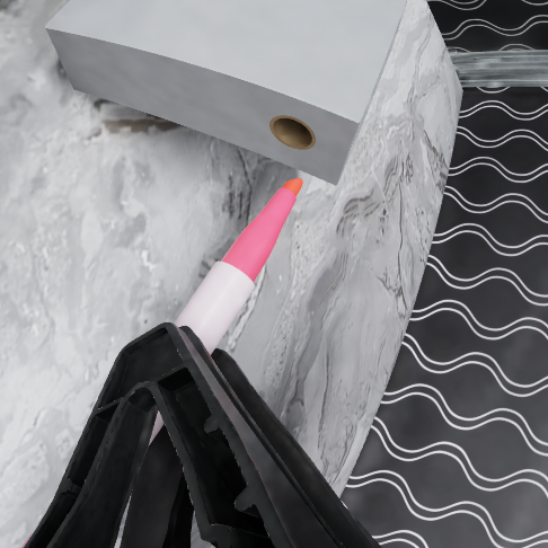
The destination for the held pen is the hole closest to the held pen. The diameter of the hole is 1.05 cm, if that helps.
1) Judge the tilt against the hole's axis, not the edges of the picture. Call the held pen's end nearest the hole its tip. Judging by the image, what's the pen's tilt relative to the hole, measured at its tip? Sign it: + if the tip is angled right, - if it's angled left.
6°
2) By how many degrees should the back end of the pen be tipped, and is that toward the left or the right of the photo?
6°, toward the right.
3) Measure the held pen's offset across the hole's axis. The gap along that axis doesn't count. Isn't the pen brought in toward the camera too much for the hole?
Yes
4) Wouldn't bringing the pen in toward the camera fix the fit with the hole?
No
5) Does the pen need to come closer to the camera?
No.
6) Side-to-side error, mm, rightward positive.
5.8 mm
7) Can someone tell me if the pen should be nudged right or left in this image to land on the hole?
It should be nudged left.
